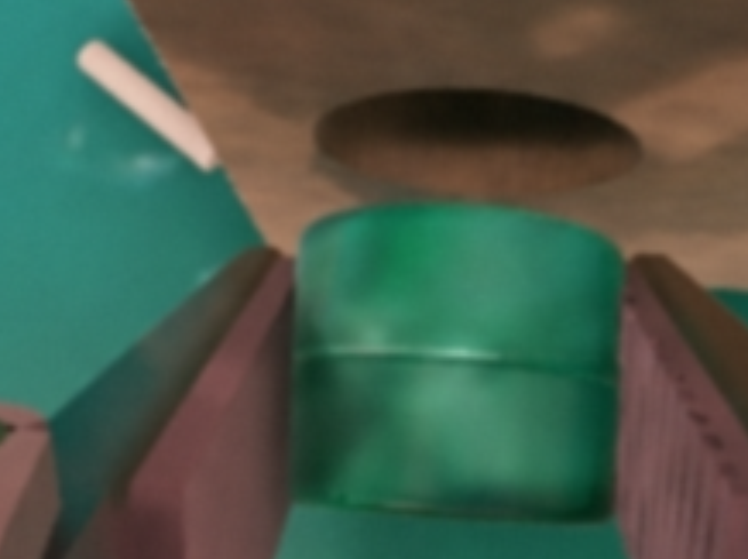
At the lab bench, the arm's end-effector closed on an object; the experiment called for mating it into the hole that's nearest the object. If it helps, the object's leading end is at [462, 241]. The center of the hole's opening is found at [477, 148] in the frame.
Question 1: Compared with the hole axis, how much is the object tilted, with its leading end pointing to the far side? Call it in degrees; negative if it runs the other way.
-0.4
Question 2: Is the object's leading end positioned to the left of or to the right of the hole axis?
Left
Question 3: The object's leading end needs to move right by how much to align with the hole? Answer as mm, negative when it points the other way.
1.0
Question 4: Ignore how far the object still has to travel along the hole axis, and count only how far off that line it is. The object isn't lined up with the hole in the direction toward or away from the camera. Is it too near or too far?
Too near
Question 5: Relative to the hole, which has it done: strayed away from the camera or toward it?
toward
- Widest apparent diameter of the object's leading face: 325 px
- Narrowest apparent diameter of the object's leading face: 74 px
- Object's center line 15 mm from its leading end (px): [452, 395]
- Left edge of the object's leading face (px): [301, 232]
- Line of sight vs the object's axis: 76.7 degrees
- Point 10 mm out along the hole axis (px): [472, 243]
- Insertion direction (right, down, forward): [0.06, -0.99, 0.09]
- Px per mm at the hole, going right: 9.9
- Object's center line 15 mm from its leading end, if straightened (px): [453, 395]
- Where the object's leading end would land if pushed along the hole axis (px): [468, 138]
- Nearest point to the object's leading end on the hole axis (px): [472, 249]
